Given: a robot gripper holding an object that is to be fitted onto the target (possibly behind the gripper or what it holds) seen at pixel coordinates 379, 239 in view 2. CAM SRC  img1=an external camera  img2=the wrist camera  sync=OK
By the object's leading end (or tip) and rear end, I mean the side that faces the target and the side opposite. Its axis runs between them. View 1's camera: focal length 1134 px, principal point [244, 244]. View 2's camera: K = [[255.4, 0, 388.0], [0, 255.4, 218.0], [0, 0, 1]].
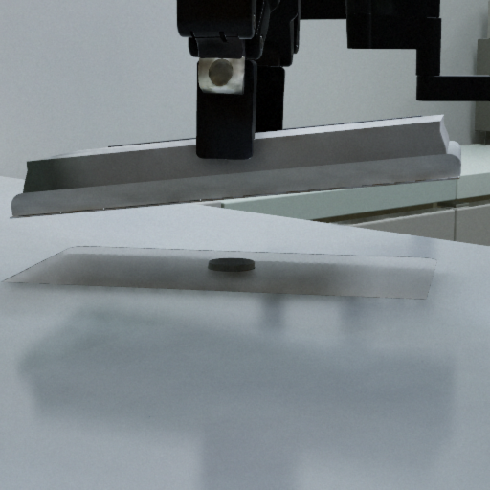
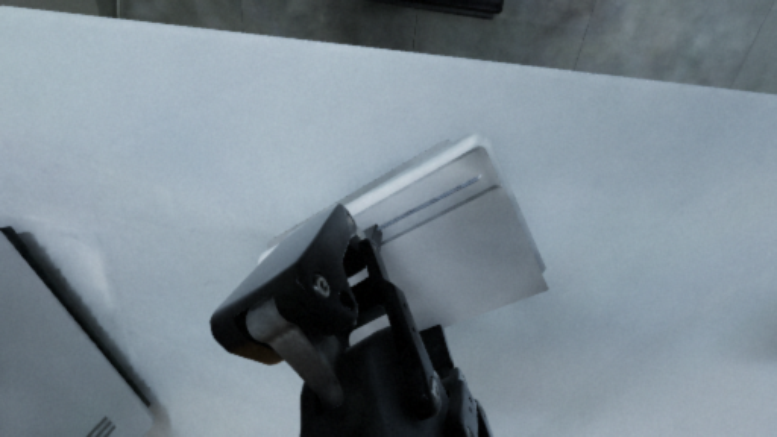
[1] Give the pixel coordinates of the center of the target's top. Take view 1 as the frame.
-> [230, 269]
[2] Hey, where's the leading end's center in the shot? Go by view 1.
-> [249, 187]
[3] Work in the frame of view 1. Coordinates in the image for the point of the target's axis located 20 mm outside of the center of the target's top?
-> [230, 223]
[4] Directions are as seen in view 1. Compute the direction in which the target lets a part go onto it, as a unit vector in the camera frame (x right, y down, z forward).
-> [0.00, 0.99, 0.16]
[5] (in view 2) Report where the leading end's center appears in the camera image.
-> [391, 260]
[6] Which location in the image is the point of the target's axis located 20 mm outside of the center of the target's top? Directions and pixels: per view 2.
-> [378, 250]
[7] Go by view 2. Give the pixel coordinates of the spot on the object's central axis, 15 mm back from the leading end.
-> [389, 272]
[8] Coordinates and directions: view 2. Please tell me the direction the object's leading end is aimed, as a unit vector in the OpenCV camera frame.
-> [0.11, -0.38, 0.92]
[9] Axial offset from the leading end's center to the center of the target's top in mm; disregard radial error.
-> 36.5 mm
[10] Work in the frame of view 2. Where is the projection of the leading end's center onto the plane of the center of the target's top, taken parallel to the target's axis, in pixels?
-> [391, 238]
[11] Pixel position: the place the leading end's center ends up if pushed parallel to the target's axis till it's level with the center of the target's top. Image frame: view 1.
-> [249, 271]
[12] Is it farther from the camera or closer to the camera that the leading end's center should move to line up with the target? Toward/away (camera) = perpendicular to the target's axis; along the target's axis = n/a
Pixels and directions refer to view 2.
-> Farther
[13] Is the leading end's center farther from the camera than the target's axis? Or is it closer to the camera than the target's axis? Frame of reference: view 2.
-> Closer
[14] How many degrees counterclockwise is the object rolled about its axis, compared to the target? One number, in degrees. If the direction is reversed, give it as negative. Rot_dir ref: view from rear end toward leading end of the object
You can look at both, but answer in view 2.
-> 1.6
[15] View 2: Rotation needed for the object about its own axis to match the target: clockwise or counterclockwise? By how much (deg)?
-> Clockwise, 1.6°
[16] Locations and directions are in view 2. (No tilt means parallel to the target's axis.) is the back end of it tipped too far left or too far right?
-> left
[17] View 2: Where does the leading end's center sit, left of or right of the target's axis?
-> Right
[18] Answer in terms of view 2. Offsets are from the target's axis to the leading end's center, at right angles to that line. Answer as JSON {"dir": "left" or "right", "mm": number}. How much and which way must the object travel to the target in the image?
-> {"dir": "left", "mm": 9.9}
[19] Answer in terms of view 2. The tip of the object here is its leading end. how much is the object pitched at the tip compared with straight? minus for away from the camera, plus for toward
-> +2.5°
